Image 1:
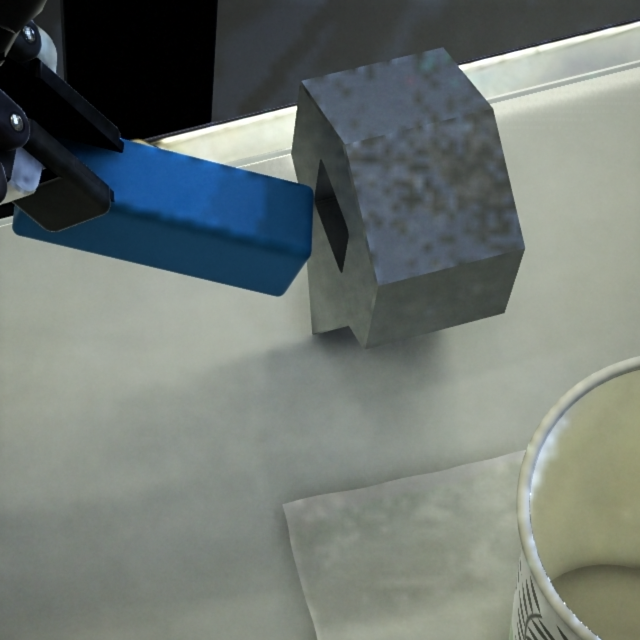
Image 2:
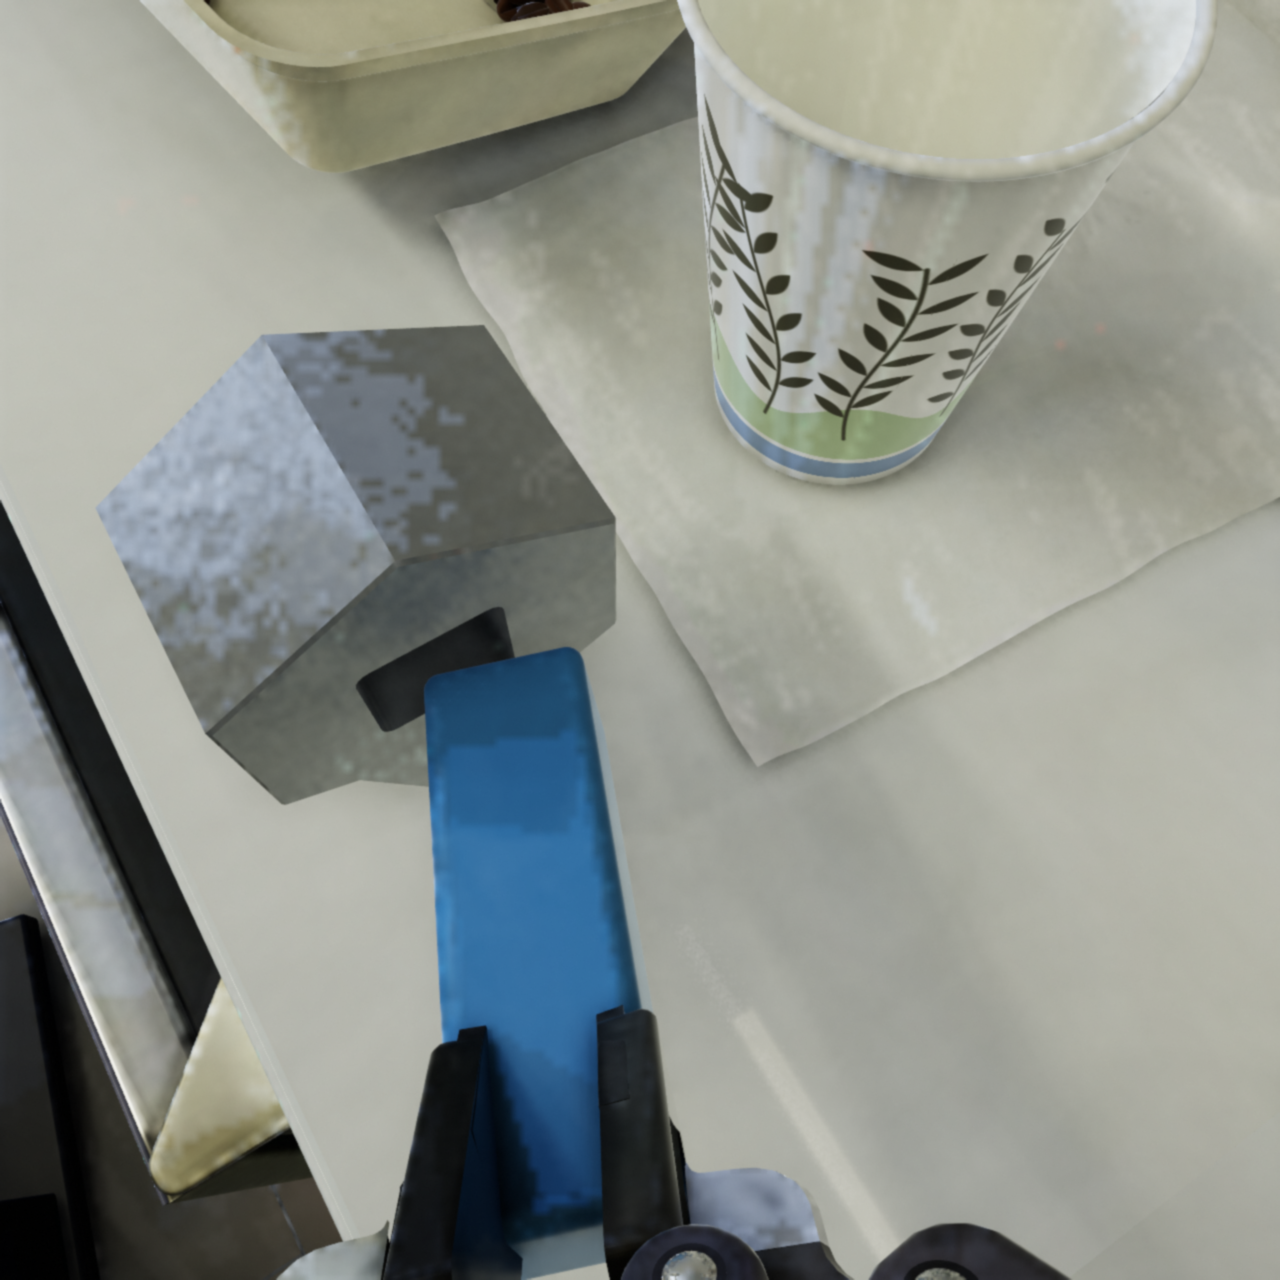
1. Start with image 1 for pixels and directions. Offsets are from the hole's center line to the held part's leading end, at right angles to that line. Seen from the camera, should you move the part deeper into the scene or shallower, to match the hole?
Deeper

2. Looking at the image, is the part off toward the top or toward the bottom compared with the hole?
It's off toward the bottom of the image.

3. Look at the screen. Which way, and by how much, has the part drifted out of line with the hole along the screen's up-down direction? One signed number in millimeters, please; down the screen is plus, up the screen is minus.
+5 mm

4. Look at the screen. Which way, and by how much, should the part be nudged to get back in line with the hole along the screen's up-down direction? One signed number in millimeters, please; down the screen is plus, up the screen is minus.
-5 mm

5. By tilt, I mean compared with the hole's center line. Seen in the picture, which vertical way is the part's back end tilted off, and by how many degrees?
Up, 26.7°

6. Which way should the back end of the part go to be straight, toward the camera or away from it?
Away from the camera, by 5.7°.
